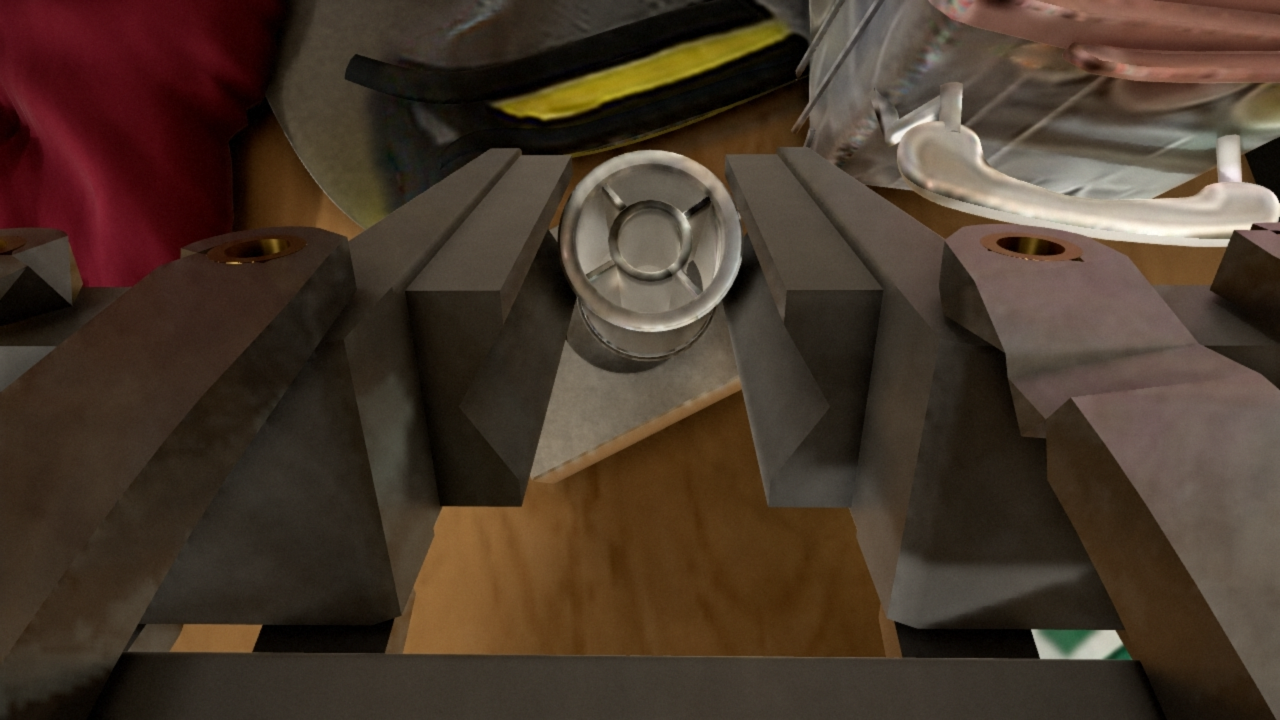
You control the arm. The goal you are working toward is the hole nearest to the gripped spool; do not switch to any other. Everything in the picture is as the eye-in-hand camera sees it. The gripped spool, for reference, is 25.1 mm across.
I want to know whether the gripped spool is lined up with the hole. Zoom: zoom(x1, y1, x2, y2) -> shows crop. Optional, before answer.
zoom(450, 140, 810, 500)
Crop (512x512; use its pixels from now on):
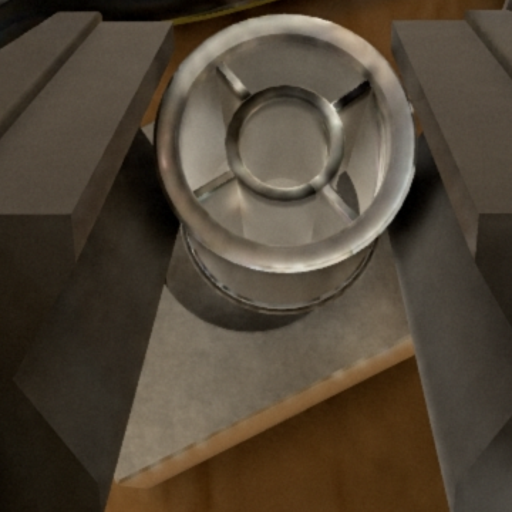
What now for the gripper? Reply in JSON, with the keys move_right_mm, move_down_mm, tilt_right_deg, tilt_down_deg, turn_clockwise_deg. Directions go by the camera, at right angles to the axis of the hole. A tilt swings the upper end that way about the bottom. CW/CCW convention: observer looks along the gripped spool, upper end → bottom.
{"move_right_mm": -3.9, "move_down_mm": 0.2, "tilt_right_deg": 0, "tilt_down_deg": -4, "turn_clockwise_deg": 0}
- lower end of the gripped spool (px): [281, 213]
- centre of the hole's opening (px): [250, 234]
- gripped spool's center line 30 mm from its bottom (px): [284, 149]
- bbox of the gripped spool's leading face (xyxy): [180, 115, 382, 314]
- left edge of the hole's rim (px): [151, 234]
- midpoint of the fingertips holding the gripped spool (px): [282, 124]
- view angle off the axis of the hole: 15°
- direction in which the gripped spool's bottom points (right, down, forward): [0.00, 0.11, 0.99]
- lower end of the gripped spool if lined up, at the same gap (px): [249, 215]
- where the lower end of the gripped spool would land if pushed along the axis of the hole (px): [280, 233]
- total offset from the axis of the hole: 4 mm
